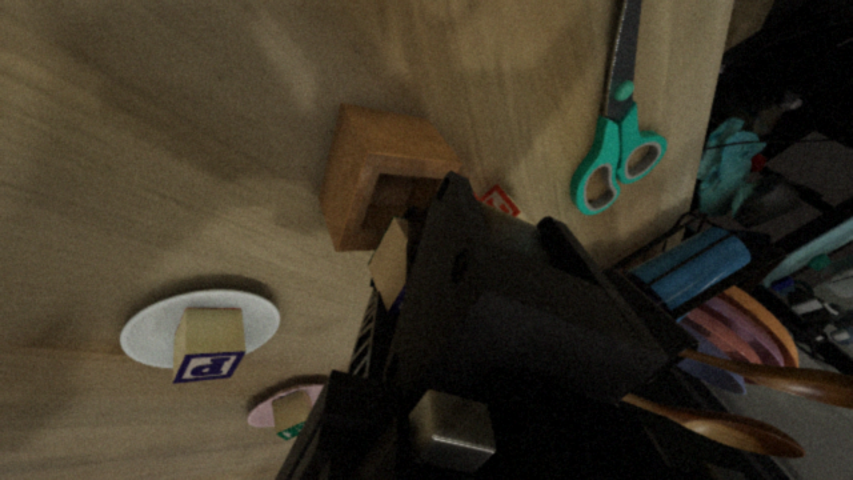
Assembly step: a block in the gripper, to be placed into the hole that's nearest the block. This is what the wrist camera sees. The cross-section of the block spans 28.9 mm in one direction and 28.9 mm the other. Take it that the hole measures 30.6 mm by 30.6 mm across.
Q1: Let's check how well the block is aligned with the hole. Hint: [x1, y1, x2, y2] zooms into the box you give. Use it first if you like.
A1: [290, 130, 480, 320]
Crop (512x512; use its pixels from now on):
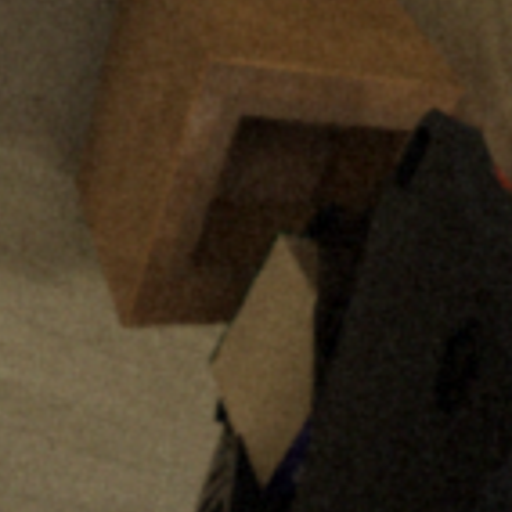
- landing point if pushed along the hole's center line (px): [295, 274]
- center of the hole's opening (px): [298, 198]
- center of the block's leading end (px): [314, 311]
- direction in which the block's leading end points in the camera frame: [-0.38, -0.63, 0.68]

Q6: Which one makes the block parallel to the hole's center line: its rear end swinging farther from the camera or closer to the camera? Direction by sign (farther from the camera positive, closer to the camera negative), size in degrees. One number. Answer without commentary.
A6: 7
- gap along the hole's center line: 9.4 mm
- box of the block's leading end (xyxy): [206, 229, 419, 380]

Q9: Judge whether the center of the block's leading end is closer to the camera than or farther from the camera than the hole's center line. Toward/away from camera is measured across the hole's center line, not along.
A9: farther

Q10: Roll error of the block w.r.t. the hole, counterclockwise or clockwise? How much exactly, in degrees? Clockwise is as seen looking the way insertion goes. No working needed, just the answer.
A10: clockwise, 10°
